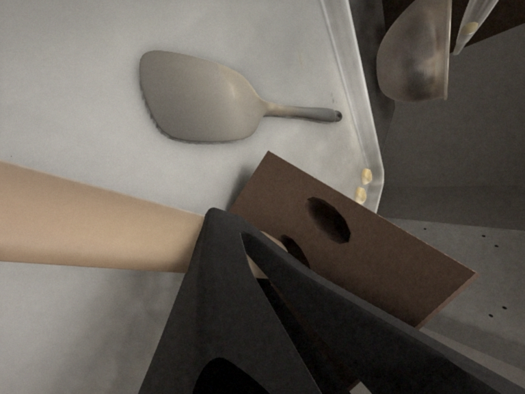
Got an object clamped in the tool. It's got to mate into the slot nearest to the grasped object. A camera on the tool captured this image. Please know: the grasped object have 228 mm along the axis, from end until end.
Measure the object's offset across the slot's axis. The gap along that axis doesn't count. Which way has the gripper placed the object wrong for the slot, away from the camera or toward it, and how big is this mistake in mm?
Away from the camera, 2 mm.
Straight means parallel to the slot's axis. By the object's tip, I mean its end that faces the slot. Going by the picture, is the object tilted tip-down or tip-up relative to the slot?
tip-down
